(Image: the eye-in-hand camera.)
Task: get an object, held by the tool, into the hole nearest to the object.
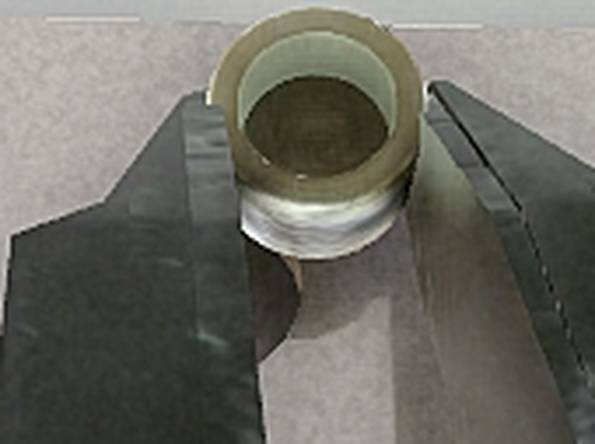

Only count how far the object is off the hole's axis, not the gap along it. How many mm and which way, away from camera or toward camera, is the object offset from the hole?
4.6 mm away from the camera.
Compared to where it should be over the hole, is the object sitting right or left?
right
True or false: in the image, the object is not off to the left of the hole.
True
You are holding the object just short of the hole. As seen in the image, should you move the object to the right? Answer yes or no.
No
